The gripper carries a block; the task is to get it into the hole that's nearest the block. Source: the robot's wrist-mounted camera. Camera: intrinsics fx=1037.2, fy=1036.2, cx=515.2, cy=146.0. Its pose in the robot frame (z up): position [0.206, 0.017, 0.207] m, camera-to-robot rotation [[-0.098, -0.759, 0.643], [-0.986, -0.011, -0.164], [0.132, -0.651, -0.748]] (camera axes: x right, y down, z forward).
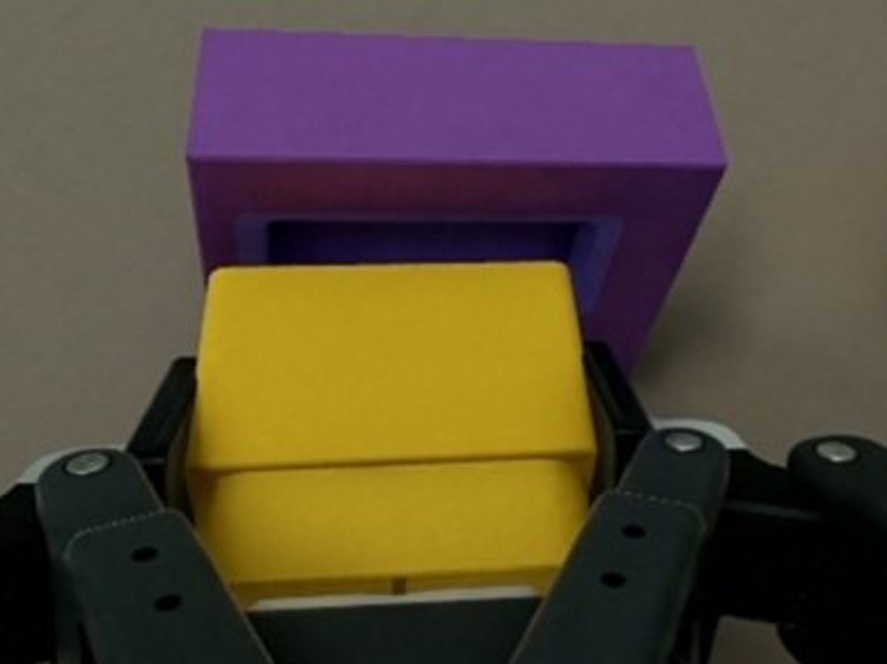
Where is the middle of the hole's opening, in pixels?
(429, 269)

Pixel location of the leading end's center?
(392, 321)

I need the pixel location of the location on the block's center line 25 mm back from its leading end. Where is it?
(394, 438)

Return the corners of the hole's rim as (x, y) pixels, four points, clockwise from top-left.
(260, 220), (601, 222), (571, 310), (267, 313)

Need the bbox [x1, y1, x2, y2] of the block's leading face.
[207, 259, 570, 378]

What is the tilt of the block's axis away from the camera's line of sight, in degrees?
50

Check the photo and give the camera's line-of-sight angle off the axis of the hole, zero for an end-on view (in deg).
56

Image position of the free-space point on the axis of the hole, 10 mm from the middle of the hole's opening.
(431, 313)

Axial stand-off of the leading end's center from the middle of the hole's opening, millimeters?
15 mm

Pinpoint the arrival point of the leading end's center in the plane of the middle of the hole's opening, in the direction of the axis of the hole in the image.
(390, 254)

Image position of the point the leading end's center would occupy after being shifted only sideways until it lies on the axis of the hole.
(432, 335)

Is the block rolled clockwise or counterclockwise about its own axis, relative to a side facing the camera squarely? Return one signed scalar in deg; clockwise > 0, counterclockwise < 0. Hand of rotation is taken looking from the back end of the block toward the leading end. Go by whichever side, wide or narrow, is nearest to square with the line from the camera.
1

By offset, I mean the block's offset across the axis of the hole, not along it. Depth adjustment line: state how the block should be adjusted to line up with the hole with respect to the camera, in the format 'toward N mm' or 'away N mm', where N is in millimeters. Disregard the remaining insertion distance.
away 6 mm

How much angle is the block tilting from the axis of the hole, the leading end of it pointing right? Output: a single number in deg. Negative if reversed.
0

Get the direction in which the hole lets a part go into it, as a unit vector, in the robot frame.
[1.00, 0.00, 0.00]

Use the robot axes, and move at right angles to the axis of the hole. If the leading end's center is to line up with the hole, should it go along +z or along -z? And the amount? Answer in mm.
5 mm -z

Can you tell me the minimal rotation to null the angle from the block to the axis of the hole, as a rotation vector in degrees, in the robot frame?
[0, -9, 1]

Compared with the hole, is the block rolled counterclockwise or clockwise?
counterclockwise

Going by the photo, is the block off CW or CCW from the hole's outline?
It's off 2° CCW.

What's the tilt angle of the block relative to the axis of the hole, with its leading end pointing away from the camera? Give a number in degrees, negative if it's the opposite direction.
9

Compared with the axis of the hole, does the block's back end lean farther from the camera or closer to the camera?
closer

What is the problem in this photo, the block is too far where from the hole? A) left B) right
A
